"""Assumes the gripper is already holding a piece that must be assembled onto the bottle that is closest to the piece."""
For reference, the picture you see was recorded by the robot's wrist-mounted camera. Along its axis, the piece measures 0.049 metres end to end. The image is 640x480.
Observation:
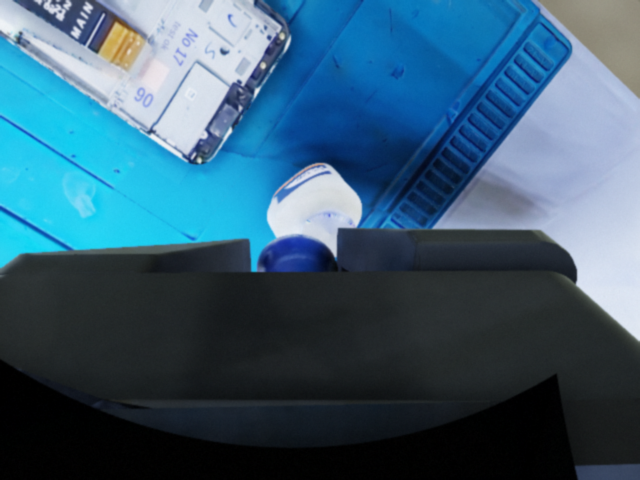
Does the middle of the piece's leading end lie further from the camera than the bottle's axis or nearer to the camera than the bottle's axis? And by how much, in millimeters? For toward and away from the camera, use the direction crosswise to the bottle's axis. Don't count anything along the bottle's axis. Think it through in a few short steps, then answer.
Leading end at (296, 268), bottle at (329, 234)
Gap along the axis ≈ 20.3 mm
Pushed straight on, it lands at (294, 247)
Its miss has a component of 4.9 px further from the camera
Scale that way ≈ 2.93 px/mm
Offset = 4.9 / 2.93 = 1.7 mm
Answer: Further, 1.7 mm

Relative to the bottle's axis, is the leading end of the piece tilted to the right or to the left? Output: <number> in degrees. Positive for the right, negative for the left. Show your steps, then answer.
Leading end at (296, 268)
10 mm back along its center line: (298, 281)
If it were straight, that would be at (298, 281)
The difference has a component of 0.5 px to the right
At about 3.77 px/mm, that's 0.5 / 3.77 = 0.1 mm
Its tail end leans asin(0.1 / 10) = 1° that way, so its leading end points to the left
Answer: -1

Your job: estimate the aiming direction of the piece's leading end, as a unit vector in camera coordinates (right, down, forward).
[-0.10, -0.28, 0.95]

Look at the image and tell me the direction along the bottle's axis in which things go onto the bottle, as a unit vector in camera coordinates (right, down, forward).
[-0.08, -0.28, 0.96]
